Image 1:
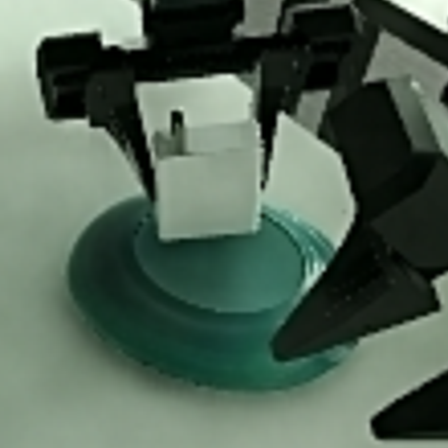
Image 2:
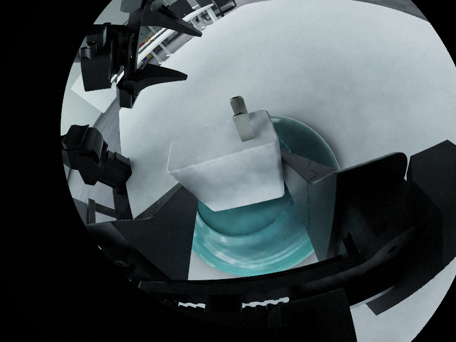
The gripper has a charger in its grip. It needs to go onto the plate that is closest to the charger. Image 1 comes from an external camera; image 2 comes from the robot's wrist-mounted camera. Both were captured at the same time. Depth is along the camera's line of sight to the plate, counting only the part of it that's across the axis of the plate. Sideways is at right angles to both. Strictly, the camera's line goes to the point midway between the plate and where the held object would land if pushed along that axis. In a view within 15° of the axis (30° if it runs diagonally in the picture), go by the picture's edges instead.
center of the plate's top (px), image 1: (216, 252)
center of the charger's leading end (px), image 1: (205, 222)
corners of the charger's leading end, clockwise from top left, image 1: (155, 212), (251, 202), (258, 232), (159, 241)
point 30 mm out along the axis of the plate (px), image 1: (226, 212)
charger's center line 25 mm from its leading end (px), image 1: (206, 190)
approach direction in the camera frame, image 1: [-0.06, 0.71, 0.70]
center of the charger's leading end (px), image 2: (245, 190)
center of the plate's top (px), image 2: (240, 178)
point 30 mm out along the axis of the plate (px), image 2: (223, 163)
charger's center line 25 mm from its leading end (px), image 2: (236, 174)
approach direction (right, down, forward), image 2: [0.48, 0.40, 0.78]
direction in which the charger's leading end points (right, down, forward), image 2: [0.32, 0.51, 0.80]
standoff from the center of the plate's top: 0.0092 m
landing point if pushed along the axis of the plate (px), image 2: (249, 193)
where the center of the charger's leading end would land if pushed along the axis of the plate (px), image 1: (203, 234)

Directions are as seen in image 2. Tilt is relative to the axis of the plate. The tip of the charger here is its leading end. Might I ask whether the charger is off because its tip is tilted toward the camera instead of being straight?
No

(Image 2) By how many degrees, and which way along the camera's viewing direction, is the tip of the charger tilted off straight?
3° away from the camera

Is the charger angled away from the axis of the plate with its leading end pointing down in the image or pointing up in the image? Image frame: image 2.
down

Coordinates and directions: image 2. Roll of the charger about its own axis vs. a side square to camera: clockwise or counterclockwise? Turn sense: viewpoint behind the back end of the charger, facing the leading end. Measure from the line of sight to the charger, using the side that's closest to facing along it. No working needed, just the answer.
clockwise

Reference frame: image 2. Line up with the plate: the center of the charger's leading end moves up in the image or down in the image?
up

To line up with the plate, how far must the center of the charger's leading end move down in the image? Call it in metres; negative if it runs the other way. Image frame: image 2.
-0.0051

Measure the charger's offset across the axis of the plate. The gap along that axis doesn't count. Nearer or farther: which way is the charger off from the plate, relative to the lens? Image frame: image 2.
Nearer

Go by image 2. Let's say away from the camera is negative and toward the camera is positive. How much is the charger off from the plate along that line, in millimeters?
+17.3 mm
